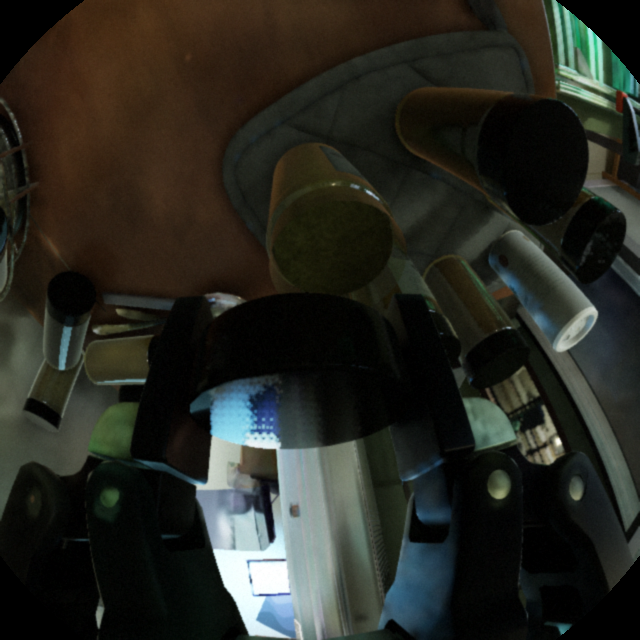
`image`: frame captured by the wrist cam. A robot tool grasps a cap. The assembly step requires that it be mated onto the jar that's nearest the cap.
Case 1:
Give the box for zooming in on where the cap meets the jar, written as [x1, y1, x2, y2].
[140, 100, 490, 450]
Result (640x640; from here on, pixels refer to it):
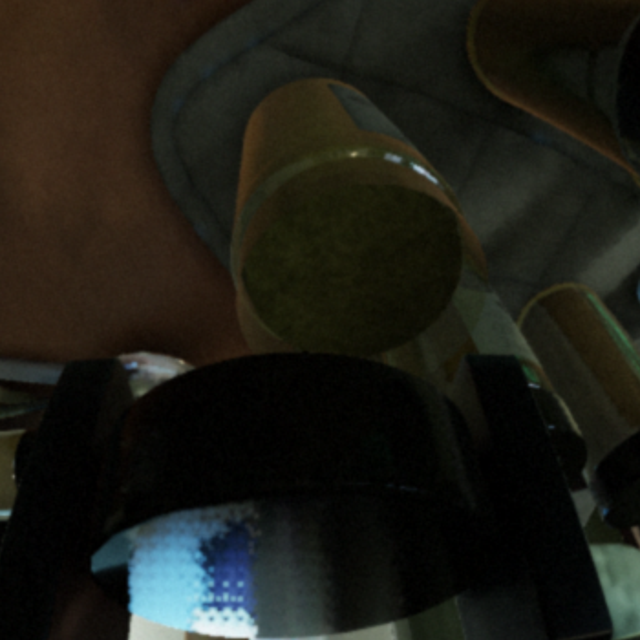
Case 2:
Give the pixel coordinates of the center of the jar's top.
[357, 275]
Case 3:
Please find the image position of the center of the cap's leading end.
[289, 484]
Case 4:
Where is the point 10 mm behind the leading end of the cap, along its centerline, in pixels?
[294, 561]
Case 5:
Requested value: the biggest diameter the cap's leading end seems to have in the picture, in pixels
367 px
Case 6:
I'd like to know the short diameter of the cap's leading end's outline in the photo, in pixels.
205 px
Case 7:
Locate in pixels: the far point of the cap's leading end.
[315, 553]
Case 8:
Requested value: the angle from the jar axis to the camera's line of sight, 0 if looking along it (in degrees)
33°
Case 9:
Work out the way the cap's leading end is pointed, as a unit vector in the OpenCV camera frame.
[-0.10, -0.76, 0.64]
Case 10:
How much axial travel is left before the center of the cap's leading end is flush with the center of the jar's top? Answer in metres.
0.037 m
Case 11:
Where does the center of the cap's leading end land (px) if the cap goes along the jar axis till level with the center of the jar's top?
[278, 304]
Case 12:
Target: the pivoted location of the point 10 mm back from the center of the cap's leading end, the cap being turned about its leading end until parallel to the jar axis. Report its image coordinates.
[295, 558]
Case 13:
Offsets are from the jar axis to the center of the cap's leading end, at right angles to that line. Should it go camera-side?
Yes.
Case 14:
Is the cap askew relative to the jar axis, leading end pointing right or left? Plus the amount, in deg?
right, 1°
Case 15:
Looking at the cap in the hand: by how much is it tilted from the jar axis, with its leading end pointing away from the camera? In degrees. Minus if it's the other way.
-4
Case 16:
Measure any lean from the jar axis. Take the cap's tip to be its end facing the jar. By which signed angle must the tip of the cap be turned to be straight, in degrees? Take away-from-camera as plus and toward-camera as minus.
+4°
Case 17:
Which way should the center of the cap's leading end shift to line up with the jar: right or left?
right
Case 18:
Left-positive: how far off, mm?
14 mm
